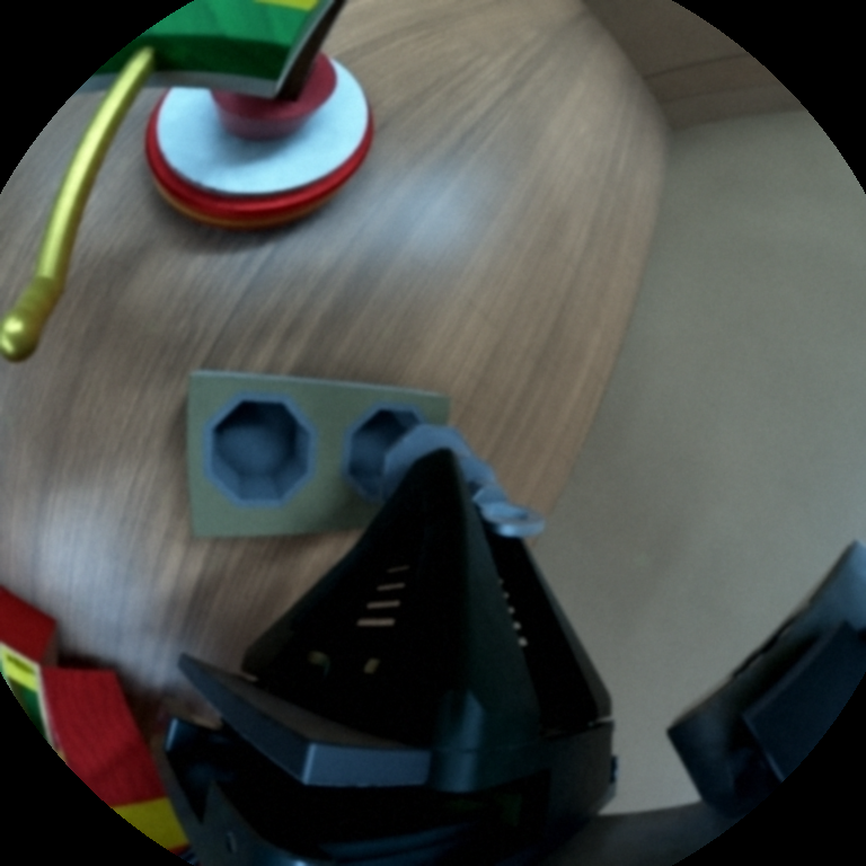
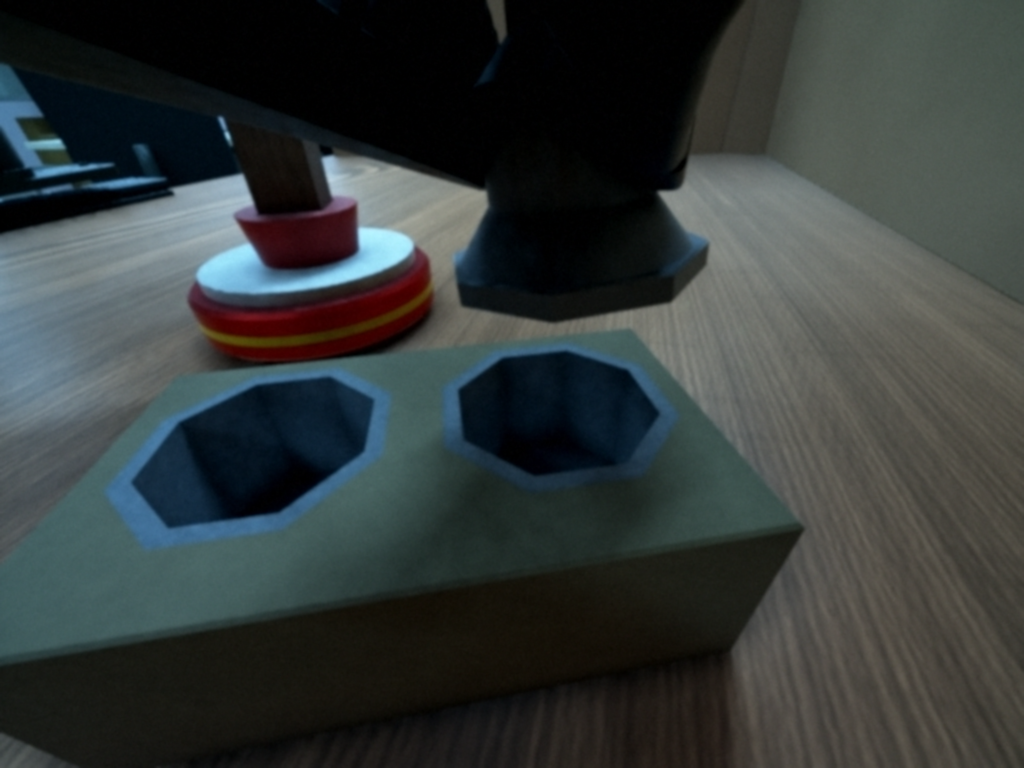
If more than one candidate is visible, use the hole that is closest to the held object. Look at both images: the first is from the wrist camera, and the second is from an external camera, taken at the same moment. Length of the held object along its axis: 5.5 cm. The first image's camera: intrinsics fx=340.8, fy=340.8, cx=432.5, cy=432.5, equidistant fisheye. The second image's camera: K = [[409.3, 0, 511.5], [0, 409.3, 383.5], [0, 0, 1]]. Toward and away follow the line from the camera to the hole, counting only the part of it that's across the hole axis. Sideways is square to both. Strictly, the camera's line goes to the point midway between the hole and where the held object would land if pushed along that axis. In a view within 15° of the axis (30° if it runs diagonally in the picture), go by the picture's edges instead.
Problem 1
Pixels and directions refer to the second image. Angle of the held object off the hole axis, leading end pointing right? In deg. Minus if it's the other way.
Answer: 5
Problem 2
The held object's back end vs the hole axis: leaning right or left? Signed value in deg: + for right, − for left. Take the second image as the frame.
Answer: -5
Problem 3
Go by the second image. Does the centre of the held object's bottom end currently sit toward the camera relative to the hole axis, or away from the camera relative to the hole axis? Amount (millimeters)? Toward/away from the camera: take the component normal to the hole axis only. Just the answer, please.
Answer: toward, 0.6 mm
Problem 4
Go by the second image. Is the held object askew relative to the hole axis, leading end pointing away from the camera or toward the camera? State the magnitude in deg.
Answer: toward, 2°
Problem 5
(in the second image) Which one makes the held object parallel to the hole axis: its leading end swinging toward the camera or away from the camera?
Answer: away
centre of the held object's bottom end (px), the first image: [427, 475]
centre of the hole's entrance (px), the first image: [391, 454]
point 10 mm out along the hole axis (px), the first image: [401, 460]
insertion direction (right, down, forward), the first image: [-0.53, -0.20, 0.82]
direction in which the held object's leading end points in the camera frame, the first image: [-0.48, -0.14, 0.87]
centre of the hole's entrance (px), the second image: [553, 400]
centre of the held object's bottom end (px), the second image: [571, 272]
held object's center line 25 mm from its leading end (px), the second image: [564, 82]
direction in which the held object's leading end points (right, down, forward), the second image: [0.12, 0.84, 0.53]
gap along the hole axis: 26.8 mm
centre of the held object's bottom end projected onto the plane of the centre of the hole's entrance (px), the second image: [564, 403]
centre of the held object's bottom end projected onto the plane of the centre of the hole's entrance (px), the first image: [395, 456]
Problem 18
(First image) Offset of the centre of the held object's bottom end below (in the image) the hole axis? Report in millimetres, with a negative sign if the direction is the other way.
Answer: 0.1
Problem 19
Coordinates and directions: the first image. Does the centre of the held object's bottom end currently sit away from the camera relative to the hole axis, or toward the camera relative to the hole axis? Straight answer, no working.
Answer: away
